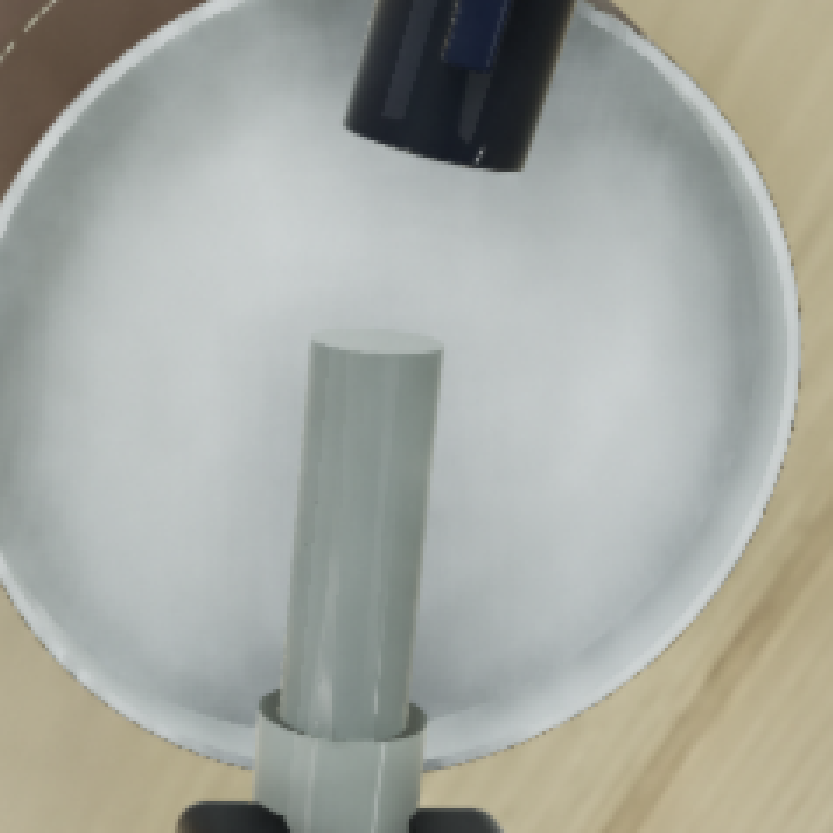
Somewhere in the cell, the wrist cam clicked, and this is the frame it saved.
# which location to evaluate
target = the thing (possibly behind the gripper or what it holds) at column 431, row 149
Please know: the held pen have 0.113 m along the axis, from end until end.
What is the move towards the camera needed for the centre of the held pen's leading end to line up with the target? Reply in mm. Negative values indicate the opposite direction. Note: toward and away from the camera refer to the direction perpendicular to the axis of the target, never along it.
-2.8
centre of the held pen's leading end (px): [377, 340]
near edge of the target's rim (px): [429, 157]
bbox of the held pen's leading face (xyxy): [310, 327, 444, 353]
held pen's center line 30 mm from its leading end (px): [338, 756]
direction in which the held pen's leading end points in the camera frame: [0.04, -0.96, -0.29]
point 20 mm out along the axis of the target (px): [349, 431]
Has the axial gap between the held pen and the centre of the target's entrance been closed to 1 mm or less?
no
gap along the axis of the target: 12.8 mm
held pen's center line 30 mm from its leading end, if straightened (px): [260, 741]
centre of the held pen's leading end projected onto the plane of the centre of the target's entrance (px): [431, 153]
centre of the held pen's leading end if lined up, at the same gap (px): [378, 332]
